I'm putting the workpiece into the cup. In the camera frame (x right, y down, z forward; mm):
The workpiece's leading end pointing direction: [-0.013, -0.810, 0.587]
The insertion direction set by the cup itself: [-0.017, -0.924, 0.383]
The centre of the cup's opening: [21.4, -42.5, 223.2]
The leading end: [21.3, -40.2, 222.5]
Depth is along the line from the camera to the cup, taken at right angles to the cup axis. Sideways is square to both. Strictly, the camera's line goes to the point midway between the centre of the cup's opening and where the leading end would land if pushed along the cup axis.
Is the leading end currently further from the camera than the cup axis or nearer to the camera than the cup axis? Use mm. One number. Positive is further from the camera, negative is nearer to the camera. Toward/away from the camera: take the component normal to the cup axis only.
0.3
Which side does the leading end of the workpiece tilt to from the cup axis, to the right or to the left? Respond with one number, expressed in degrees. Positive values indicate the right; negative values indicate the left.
-1
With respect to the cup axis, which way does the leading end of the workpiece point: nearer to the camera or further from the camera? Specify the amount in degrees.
13 degrees further
